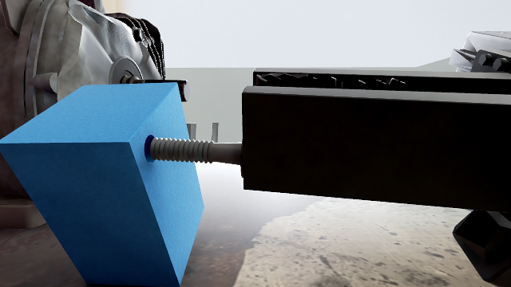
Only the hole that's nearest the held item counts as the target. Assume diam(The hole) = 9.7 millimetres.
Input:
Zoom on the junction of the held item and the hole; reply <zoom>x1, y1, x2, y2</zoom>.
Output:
<zoom>130, 70, 260, 200</zoom>
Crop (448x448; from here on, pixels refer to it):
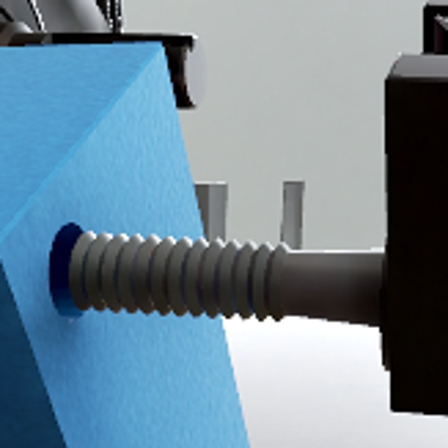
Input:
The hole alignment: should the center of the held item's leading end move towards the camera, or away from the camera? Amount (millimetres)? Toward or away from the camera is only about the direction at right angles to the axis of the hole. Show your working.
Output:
Leading end at [87, 271], hole at [72, 272]
Gap along the axis ≈ 1.8 mm
Pushed straight in, it lands at [69, 271]
Its miss has a component of 2.8 px towards the camera
Scale that way ≈ 4.7 px/mm
Offset = 2.8 / 4.7 = 0.6 mm
Answer: Away, 0.6 mm
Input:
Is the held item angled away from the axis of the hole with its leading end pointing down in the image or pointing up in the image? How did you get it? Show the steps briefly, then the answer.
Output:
Leading end at [87, 271]
20 mm back along its center line: [288, 283]
If it were straight, that would be at [288, 269]
The difference has a component of 13.4 px down in the image
At about 10.48 px/mm, that's 13.4 / 10.48 = 1.3 mm
Its back end leans asin(1.3 / 20) = 4° that way, so its leading end points up in the image
Answer: Up
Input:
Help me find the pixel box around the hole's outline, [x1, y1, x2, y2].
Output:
[48, 222, 93, 322]
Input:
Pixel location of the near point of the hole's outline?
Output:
[48, 272]
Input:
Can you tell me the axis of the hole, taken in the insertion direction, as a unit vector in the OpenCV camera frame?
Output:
[-1.00, 0.01, 0.10]
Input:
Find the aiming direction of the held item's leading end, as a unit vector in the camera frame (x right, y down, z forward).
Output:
[-0.99, -0.06, 0.09]
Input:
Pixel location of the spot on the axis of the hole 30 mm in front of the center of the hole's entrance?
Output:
[374, 270]
